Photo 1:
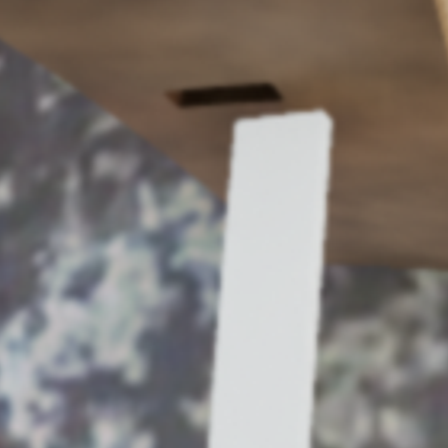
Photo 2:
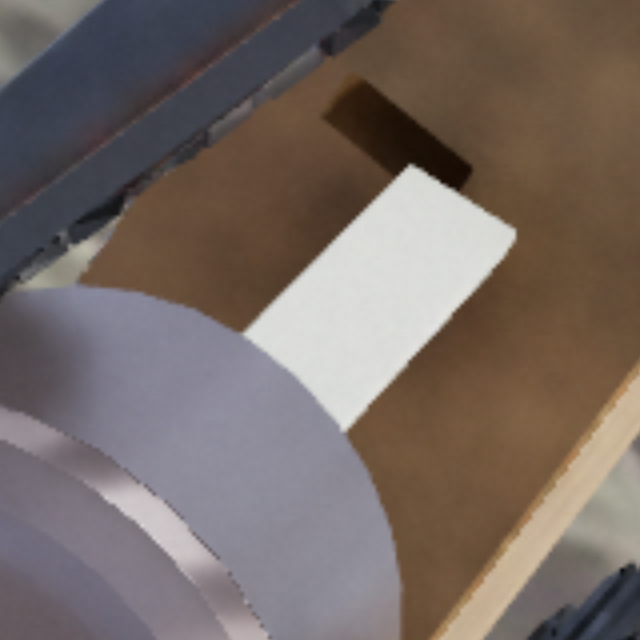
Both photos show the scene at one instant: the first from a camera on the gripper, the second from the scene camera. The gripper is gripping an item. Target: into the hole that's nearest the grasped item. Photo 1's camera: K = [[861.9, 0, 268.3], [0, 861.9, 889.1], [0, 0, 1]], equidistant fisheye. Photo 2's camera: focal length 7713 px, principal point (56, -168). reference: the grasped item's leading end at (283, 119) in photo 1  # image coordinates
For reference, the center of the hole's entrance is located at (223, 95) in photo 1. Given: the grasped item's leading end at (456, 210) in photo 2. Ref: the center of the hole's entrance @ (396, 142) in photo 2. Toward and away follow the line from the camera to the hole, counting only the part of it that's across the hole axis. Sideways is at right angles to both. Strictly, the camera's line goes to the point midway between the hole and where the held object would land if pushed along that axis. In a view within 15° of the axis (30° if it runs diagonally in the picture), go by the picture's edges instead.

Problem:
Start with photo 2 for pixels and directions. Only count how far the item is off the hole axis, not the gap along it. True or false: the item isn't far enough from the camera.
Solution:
True

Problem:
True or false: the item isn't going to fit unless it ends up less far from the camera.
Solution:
False

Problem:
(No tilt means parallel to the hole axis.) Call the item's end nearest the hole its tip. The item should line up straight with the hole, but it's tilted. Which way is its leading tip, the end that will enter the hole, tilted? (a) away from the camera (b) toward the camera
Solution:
a

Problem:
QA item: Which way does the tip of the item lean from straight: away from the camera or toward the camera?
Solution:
The tip leans 7.7° away from the camera.

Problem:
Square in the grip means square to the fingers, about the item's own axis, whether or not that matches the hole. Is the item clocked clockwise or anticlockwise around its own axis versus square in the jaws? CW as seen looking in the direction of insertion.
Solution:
anticlockwise

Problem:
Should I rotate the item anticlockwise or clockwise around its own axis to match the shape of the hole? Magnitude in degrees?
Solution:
clockwise, 5.6°

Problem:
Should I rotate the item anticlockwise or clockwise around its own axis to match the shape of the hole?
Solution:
clockwise

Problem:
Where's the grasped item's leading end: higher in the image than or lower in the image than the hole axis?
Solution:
lower

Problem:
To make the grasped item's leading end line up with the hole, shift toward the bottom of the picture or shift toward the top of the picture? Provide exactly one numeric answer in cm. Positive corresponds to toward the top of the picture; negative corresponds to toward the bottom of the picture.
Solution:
+0.51
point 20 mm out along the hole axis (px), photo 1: (204, 314)
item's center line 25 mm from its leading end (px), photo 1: (261, 407)
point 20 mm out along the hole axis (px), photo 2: (253, 272)
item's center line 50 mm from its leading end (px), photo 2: (178, 505)
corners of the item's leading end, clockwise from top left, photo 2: (410, 162), (519, 231), (502, 259), (394, 190)
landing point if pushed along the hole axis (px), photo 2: (477, 191)
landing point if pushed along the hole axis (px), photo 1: (286, 87)

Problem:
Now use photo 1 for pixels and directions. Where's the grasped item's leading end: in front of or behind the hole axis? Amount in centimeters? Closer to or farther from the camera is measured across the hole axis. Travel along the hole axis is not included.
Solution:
in front, 0.25 cm

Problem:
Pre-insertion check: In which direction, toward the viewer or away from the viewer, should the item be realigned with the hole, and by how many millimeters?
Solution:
Away from the viewer, 2.5 mm
